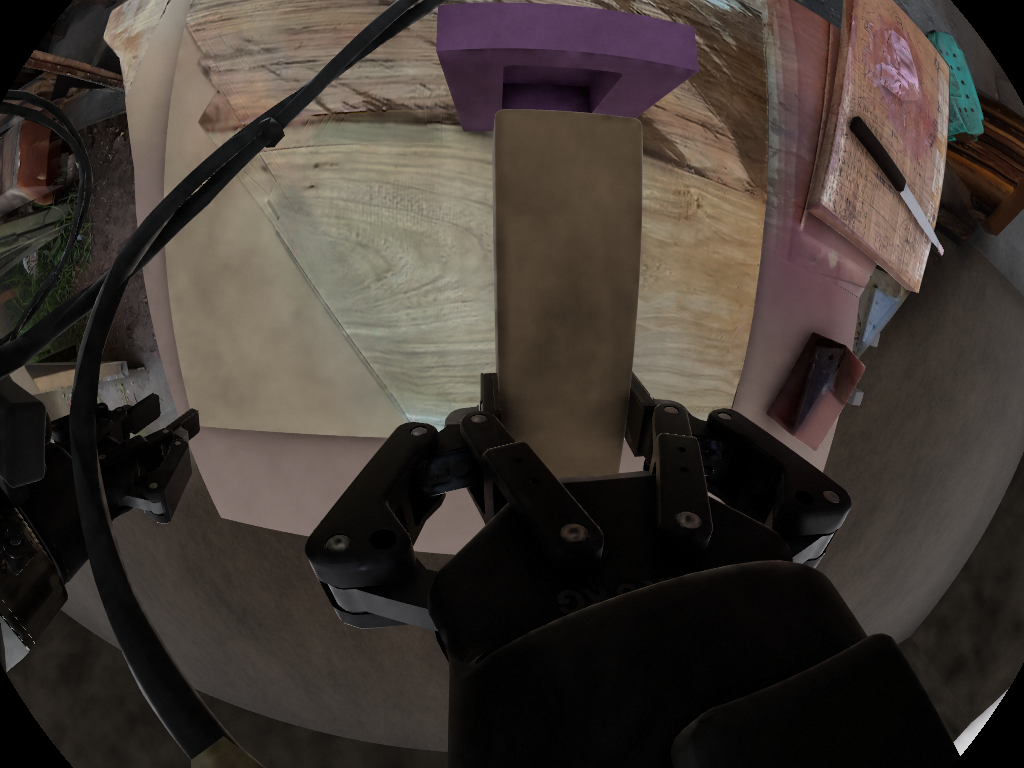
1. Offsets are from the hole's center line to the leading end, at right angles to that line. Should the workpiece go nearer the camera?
No
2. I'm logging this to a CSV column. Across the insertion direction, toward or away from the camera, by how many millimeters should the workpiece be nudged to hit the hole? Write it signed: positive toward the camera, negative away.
-34.3
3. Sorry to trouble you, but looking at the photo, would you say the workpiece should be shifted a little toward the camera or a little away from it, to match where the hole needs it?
away
